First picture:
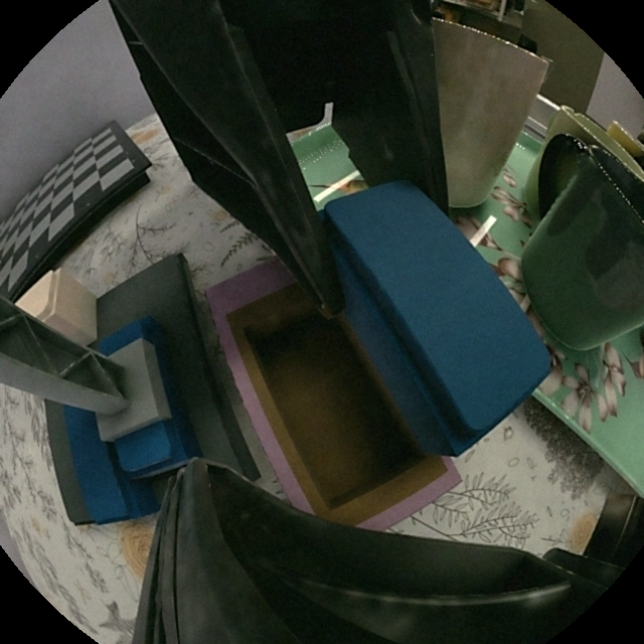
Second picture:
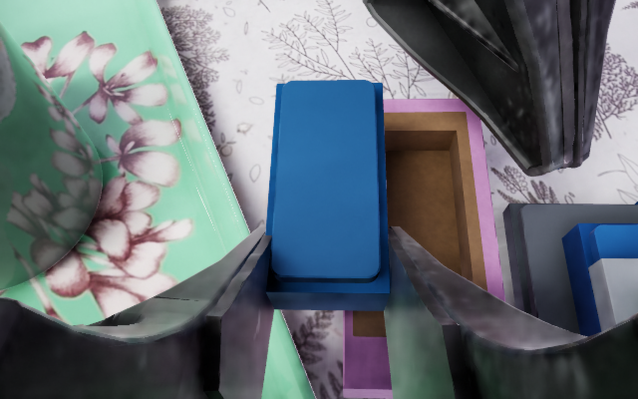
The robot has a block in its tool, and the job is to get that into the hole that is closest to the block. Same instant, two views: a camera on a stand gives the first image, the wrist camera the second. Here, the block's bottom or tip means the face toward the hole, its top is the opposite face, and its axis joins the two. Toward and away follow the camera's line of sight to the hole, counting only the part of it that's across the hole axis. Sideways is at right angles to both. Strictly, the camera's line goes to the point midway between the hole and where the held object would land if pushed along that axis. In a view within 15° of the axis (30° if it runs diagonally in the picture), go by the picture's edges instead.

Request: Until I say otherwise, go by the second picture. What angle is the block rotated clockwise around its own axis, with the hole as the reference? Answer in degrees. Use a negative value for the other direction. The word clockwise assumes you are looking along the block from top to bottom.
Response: 0
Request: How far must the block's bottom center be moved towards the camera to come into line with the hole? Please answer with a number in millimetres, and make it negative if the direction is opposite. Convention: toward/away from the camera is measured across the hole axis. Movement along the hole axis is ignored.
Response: -8.5
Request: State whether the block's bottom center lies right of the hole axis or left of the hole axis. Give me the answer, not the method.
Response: left
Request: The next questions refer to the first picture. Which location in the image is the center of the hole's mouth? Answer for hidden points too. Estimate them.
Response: (330, 393)
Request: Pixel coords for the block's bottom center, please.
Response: (412, 321)
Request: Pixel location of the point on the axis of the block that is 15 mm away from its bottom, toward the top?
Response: (428, 295)
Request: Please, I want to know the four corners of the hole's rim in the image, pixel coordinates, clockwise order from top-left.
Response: (242, 328), (329, 288), (426, 457), (329, 511)
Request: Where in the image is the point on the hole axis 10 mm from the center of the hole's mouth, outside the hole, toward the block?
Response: (330, 388)
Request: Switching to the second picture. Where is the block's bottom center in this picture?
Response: (329, 206)
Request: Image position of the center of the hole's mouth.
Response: (414, 213)
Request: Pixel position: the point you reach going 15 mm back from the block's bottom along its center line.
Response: (327, 184)
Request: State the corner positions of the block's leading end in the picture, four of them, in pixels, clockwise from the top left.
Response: (283, 119), (378, 119), (384, 311), (271, 309)
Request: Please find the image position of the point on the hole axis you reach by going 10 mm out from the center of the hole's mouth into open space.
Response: (418, 200)
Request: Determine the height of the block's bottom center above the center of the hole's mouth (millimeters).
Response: 15.7
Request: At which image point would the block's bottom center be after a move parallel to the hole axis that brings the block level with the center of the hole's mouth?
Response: (330, 226)
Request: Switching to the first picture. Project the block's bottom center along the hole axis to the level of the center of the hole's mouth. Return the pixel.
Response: (399, 340)
